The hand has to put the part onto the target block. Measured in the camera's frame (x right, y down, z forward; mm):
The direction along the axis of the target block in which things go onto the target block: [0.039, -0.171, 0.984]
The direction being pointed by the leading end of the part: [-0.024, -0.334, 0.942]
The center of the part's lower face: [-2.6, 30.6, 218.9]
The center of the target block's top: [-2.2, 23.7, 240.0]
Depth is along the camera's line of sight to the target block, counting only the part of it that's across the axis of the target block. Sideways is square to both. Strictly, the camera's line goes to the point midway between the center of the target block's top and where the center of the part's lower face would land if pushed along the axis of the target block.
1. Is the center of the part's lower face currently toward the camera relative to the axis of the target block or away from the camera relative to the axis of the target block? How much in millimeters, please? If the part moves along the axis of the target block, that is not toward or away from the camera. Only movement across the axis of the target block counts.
Away, 3.0 mm

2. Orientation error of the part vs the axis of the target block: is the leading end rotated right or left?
Left

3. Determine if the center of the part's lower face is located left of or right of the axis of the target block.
Right

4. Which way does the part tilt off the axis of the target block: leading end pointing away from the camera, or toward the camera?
Toward
